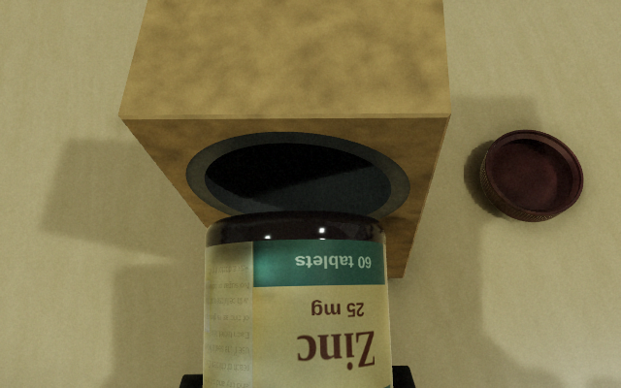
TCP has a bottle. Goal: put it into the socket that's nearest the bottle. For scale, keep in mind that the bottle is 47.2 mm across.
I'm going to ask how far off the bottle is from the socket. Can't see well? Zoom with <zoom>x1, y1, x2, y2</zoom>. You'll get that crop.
<zoom>100, 18, 470, 388</zoom>
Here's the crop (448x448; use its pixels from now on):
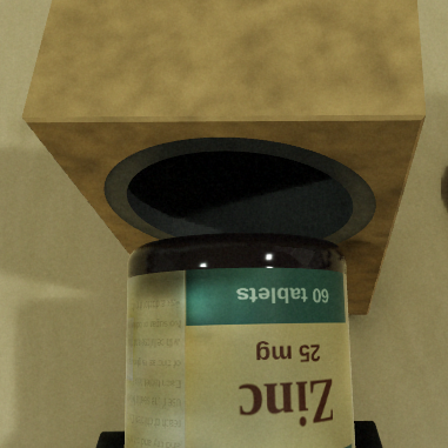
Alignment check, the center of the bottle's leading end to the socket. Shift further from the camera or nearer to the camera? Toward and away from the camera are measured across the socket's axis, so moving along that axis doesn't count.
nearer
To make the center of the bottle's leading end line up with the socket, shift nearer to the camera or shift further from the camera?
nearer
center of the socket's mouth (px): (239, 208)
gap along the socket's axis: 6.0 mm
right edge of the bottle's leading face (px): (339, 245)
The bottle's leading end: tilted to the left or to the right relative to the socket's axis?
left
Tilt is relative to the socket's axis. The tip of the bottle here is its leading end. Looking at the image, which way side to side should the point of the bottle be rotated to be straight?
Right
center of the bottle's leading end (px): (236, 247)
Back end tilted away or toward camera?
away
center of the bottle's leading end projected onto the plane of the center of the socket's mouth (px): (238, 222)
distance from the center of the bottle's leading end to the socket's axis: 7.3 mm
